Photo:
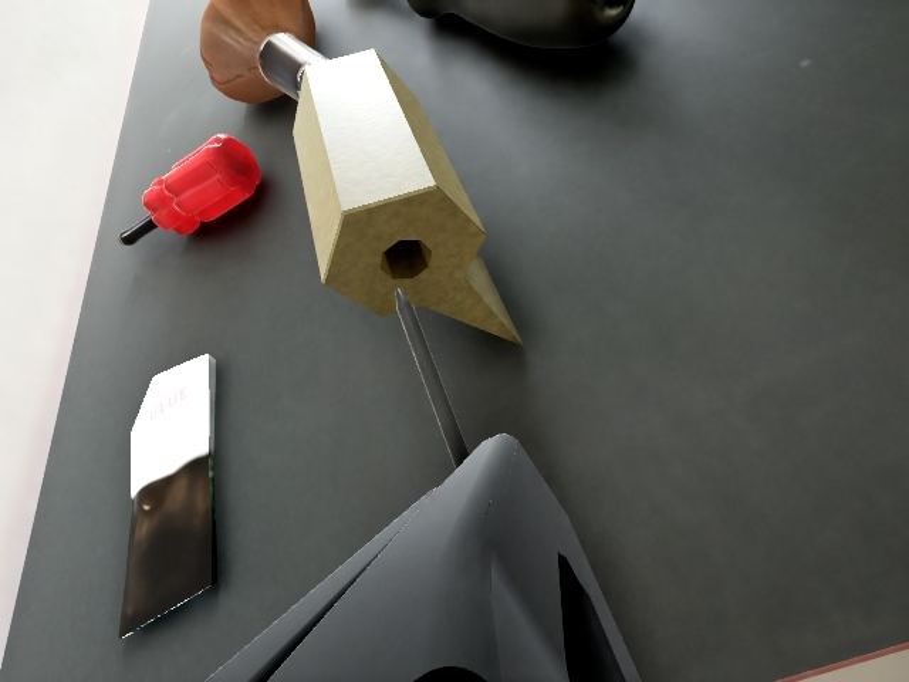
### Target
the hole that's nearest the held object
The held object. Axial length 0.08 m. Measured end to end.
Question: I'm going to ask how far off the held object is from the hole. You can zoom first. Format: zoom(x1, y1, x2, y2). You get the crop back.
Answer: zoom(250, 160, 610, 520)
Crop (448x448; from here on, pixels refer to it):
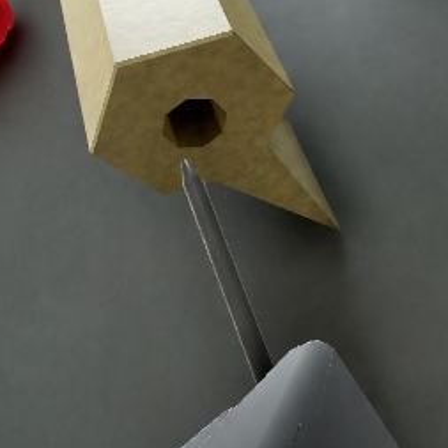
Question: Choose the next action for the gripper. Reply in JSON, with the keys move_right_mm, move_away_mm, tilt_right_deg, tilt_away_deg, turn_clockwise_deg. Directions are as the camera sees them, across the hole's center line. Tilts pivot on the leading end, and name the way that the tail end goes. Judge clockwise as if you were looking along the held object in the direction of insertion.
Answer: {"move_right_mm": 2.4, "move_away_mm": 4.6, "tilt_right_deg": -2, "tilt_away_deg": -14, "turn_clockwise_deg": 0}
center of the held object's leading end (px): (184, 160)
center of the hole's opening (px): (194, 124)
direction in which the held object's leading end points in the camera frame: [-0.35, -0.86, 0.36]
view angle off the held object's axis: 61°
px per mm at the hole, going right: 8.1
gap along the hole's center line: 9.6 mm
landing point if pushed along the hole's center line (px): (166, 103)
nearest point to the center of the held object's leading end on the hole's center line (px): (214, 180)
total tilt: 14°
